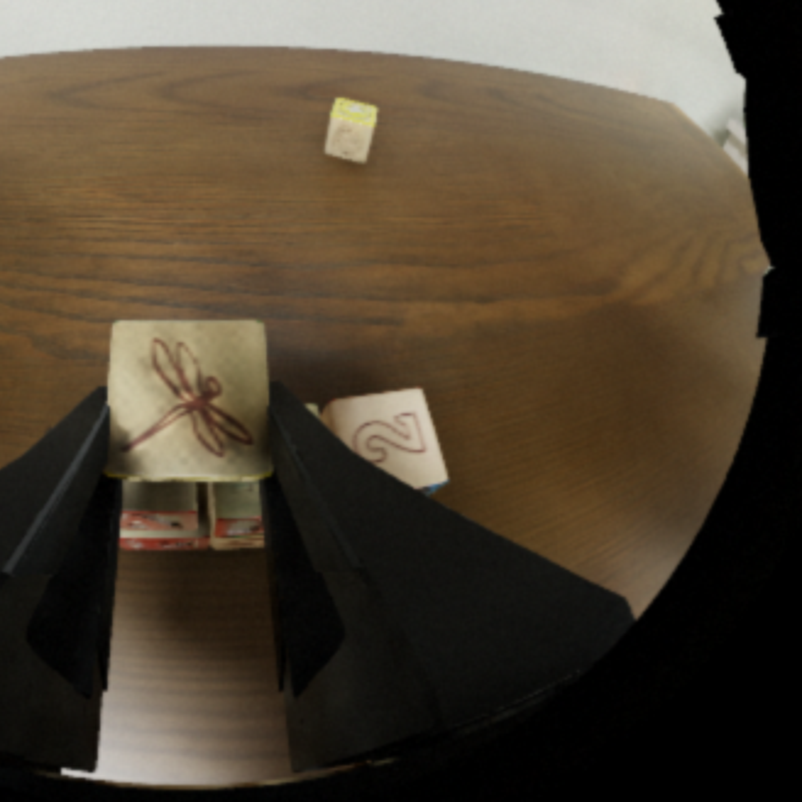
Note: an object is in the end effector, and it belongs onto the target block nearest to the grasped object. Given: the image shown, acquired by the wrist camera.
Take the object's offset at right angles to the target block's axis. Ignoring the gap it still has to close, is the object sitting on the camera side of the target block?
No
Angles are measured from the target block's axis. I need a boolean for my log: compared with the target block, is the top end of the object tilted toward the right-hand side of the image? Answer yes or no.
no
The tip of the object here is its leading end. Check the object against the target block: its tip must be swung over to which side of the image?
Left
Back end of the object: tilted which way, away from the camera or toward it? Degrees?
Toward the camera, 13°
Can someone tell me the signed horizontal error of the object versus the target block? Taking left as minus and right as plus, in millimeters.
+15 mm
